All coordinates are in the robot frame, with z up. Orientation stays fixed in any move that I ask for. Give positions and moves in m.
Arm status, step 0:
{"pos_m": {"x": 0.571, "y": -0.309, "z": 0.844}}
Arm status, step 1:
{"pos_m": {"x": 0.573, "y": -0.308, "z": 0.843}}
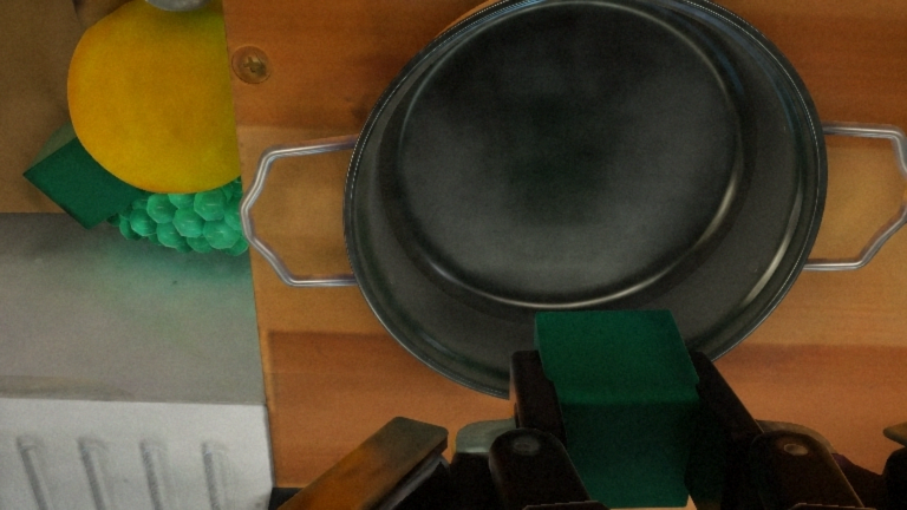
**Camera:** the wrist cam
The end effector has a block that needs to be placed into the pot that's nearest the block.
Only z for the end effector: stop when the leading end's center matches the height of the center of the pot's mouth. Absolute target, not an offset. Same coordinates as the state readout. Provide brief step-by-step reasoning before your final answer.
Now at {"x": 0.573, "y": -0.308, "z": 0.843}
Move by {"x": 0.000, "y": 0.000, "z": -0.006}
x: 0.573 + 0.000 = 0.573
y: -0.308 + 0.000 = -0.308
z: 0.843 - 0.006 = 0.837
Answer: {"x": 0.573, "y": -0.308, "z": 0.837}

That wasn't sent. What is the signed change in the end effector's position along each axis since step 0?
{"x": 0.002, "y": 0.001, "z": -0.001}
